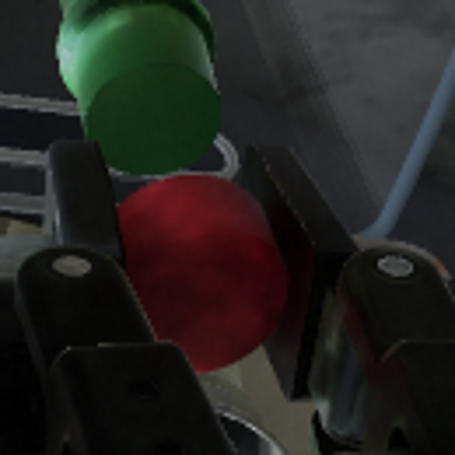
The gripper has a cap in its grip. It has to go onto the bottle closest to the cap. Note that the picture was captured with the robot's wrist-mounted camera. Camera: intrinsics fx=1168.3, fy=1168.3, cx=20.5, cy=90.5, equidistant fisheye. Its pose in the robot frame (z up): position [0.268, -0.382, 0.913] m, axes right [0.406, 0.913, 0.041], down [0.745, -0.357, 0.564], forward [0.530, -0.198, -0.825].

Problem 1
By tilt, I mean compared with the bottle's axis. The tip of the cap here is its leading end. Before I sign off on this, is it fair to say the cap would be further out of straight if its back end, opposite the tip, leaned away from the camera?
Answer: No
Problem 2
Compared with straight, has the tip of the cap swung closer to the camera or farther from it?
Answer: farther
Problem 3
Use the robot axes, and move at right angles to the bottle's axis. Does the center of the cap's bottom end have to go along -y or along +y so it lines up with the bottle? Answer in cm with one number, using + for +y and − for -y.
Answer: 0.1
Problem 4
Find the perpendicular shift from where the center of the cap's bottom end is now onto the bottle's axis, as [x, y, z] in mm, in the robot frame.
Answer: [-4.7, 0.6, 0.0]
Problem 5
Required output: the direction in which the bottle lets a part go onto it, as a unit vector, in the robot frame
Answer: [0.00, 0.00, -1.00]
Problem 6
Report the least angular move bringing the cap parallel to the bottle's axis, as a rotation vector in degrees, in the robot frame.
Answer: [4, 6, 0]
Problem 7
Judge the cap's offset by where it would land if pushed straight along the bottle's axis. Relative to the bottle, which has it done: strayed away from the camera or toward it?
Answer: away
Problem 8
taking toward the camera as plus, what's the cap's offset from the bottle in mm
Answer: -5 mm
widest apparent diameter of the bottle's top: 140 px
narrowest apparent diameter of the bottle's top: 112 px
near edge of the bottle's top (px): [140, 64]
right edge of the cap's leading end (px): [267, 225]
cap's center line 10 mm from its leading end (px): [196, 291]
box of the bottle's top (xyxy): [83, 63, 223, 177]
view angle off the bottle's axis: 37°
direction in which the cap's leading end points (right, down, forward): [-0.06, -0.46, 0.88]
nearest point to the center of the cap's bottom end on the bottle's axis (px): [176, 222]
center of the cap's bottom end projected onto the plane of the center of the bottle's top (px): [160, 146]
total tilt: 7°
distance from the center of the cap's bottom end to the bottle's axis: 0.5 cm
